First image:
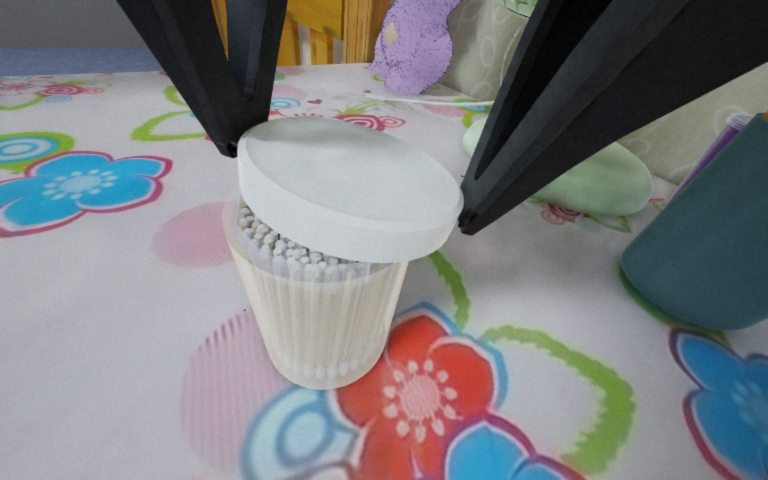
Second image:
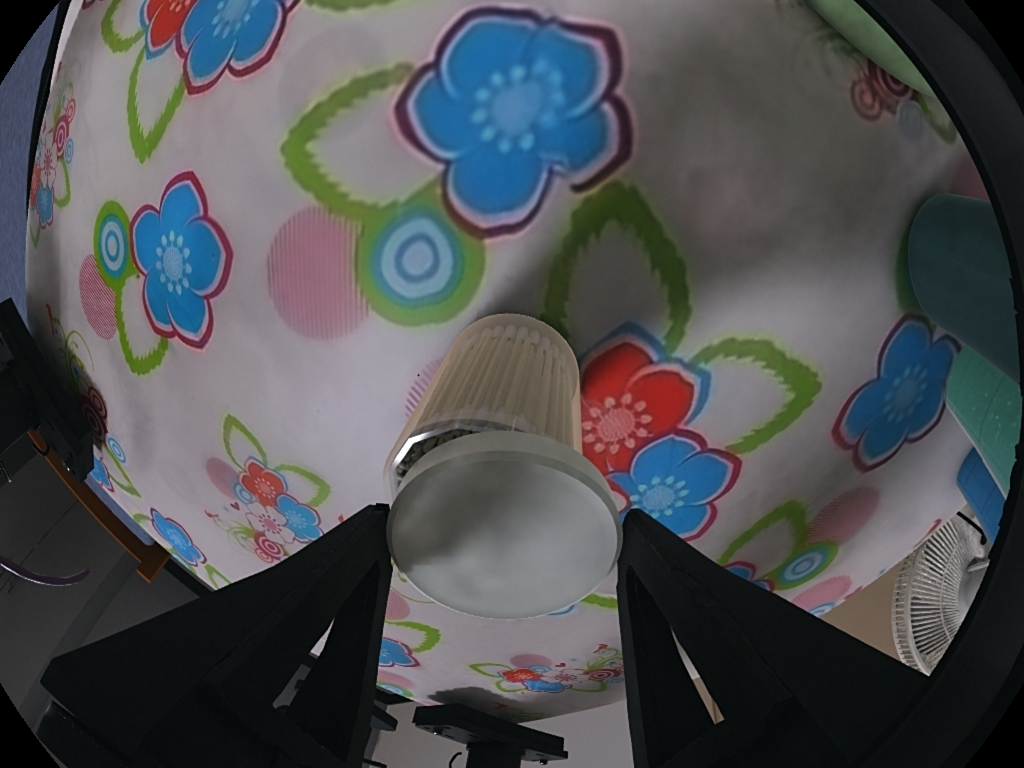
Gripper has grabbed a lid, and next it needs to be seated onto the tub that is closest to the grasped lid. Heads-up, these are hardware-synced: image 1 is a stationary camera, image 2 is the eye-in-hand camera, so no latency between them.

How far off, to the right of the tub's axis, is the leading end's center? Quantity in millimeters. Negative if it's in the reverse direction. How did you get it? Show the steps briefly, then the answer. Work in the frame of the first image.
Leading end at (354, 190), tub at (327, 203)
Gap along the axis ≈ 6.9 mm
Pushed straight on, it lands at (352, 210)
Its miss has a component of 25.2 px to the right
Scale that way ≈ 3.55 px/mm
Offset = 25.2 / 3.55 = 7.1 mm
=> 7.1
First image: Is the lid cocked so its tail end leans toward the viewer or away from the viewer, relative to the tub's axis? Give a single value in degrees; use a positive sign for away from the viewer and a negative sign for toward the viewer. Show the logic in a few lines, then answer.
Leading end at (354, 190)
10 mm back along its center line: (362, 155)
If it were straight, that would be at (356, 155)
The difference has a component of 1.6 px away from the viewer
At about 1.97 px/mm, that's 1.6 / 1.97 = 0.8 mm
Its tail end leans asin(0.8 / 10) = 5° that way, so its leading end points toward the viewer
=> 5
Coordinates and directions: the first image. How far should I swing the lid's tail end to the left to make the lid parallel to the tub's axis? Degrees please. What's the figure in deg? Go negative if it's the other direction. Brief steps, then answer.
Leading end at (354, 190)
10 mm back along its center line: (362, 155)
If it were straight, that would be at (356, 155)
The difference has a component of 5.8 px to the right
At about 4.11 px/mm, that's 5.8 / 4.11 = 1.4 mm
Its tail end leans asin(1.4 / 10) = 8° that way, so its leading end points to the left
=> 8
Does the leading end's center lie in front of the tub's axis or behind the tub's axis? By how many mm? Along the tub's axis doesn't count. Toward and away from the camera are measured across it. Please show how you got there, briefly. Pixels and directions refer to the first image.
The first image: leading end at (354, 190), tub at (327, 203)
The second image: leading end at (505, 528), tub at (480, 504)
Let g be the gap along the axis, d the offset away from the first image's camera, and s the offset to the right in the first image
s ≈ 7.1 mm
In the first image it looks 3.8 mm out along the axis: 0.8 g + 0.6 d - 0.03 s = 3.8
In the second image it looks 4.3 mm out along the axis: 0.73 g - 0.61 d - 0.31 s = 4.3
Solving: g = 6.9 mm, d = -2.5 mm
=> in front, 2.5 mm
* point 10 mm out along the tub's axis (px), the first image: (327, 173)
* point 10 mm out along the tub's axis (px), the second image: (472, 533)
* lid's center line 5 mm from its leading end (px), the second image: (505, 542)
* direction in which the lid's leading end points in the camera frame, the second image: [0.00, -0.37, 0.93]
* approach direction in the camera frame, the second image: [0.11, -0.47, 0.87]
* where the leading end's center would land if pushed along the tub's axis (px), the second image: (508, 508)
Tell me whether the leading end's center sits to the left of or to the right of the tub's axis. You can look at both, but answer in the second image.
right
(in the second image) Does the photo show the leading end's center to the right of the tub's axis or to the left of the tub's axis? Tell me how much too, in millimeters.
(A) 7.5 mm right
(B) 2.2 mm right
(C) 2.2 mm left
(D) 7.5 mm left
A
